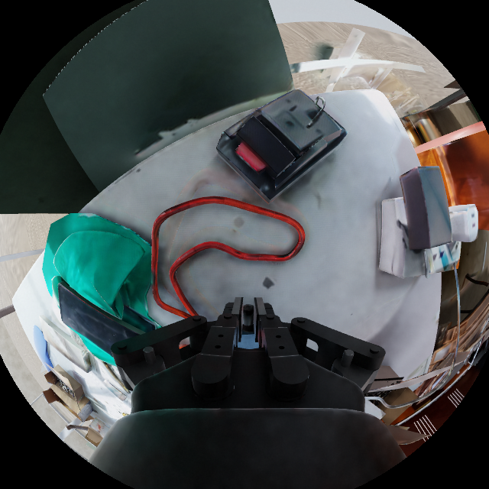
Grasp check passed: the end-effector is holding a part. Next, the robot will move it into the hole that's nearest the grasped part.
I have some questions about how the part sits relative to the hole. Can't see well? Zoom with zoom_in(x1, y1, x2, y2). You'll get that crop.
zoom_in(190, 270, 290, 370)
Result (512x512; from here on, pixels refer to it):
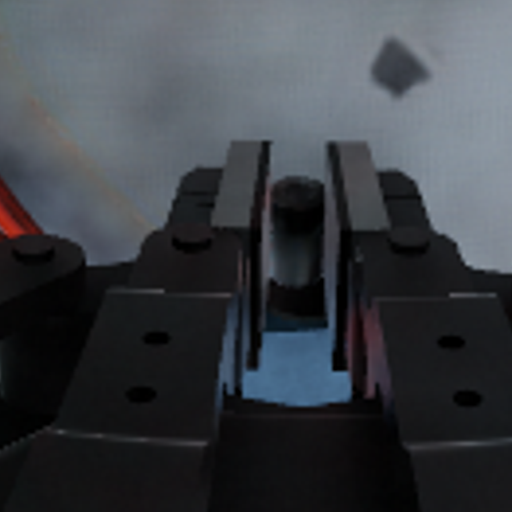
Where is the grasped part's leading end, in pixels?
(295, 274)
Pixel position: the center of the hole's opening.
(306, 294)
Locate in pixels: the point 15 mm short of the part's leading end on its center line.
(297, 203)
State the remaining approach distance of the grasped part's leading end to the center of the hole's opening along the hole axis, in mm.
3 mm
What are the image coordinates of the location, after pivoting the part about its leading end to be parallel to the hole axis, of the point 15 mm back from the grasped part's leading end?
(298, 198)
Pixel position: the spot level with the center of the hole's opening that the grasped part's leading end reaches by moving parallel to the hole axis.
(295, 287)
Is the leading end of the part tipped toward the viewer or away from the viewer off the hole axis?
away
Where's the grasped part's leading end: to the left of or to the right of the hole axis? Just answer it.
left
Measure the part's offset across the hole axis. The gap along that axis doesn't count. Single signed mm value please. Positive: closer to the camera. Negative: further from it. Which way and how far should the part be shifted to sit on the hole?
2
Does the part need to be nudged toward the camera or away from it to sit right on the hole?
Toward it
